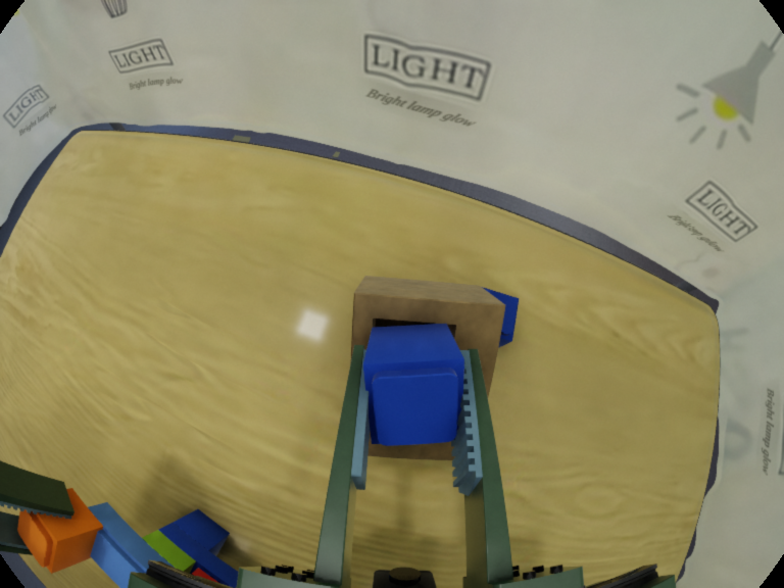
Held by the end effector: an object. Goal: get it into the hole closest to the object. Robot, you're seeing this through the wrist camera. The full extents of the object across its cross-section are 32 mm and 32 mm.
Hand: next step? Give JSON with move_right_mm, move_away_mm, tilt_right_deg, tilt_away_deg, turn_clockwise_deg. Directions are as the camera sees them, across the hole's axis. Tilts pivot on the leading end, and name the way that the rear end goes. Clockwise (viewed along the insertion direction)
{"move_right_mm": 0.0, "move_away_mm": 0.6, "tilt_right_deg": 0, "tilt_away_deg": 0, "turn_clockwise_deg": 8}
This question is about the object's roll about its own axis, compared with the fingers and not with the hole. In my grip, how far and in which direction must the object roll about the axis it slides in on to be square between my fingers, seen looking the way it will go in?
6° clockwise
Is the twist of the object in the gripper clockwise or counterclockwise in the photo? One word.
counterclockwise
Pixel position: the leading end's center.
(410, 359)
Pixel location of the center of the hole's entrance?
(410, 360)
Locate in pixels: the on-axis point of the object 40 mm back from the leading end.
(415, 407)
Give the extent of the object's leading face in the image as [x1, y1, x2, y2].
[371, 322, 446, 392]
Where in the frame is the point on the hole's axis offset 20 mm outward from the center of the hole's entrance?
(412, 380)
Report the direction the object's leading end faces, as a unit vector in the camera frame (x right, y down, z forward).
[0.01, -0.20, 0.98]
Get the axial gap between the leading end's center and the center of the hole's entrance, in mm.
0.7 mm
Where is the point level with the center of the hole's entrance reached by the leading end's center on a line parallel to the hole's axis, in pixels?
(410, 359)
